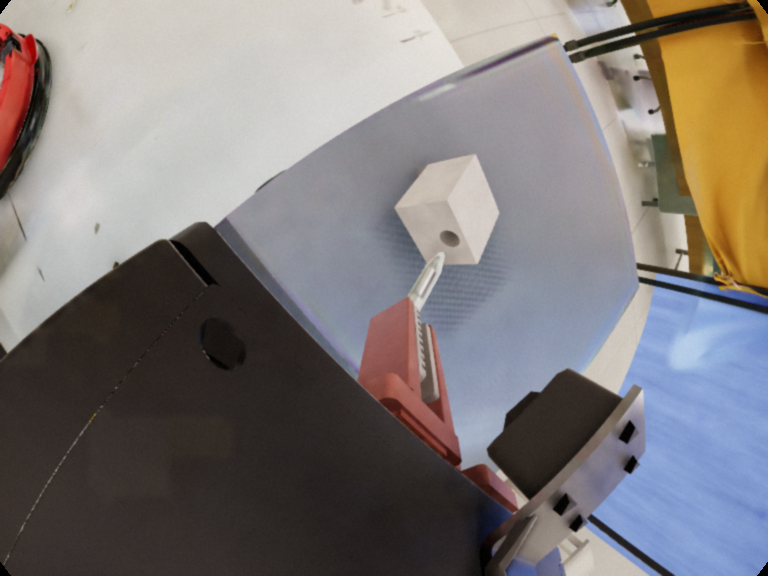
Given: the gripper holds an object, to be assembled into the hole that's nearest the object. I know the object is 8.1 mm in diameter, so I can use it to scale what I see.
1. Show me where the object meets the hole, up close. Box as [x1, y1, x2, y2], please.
[390, 210, 490, 310]
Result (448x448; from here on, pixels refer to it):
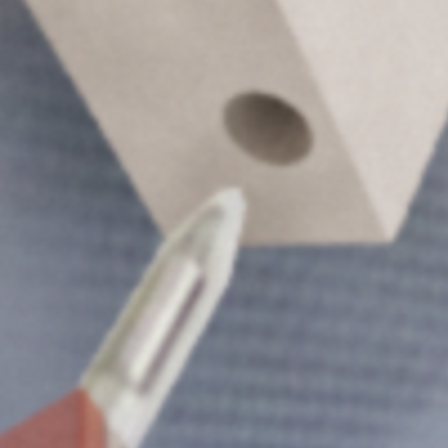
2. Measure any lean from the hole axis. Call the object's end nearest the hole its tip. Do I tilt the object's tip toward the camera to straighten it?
Yes.
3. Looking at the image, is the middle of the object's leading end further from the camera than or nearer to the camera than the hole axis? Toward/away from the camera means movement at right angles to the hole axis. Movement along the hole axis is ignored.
Further
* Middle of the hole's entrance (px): (267, 129)
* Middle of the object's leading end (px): (236, 191)
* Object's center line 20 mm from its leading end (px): (171, 305)
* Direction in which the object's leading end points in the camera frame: [0.46, -0.67, 0.58]
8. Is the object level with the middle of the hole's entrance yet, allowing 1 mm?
No
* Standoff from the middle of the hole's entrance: 6 mm
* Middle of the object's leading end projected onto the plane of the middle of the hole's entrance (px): (254, 158)
